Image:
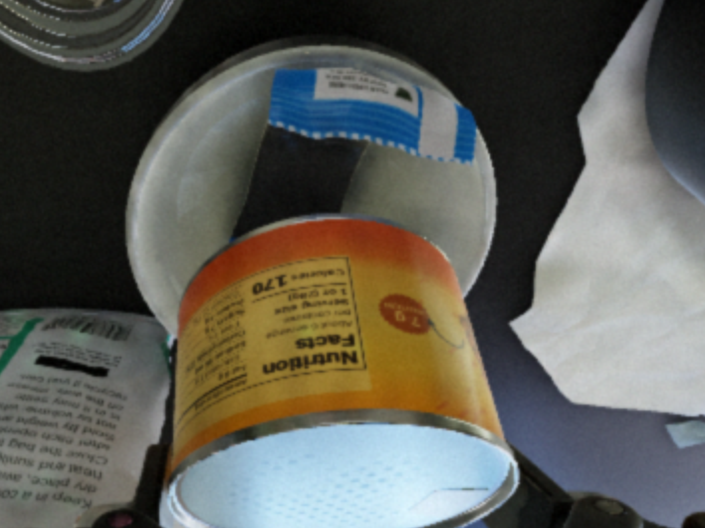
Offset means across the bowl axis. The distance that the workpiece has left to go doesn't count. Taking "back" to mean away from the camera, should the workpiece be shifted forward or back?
forward
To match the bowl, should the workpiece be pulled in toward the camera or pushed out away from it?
Pulled in
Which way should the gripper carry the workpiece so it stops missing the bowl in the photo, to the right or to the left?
It should carry it to the left.
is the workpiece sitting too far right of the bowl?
yes
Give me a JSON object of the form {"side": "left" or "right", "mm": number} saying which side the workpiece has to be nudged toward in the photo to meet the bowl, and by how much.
{"side": "left", "mm": 1.1}
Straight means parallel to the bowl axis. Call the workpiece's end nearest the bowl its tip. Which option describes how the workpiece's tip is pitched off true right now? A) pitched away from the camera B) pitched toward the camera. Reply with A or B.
B
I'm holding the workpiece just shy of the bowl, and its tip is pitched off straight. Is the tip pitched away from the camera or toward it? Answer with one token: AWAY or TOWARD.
TOWARD
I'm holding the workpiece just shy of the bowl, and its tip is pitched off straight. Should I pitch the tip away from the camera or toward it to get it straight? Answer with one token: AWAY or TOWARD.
AWAY
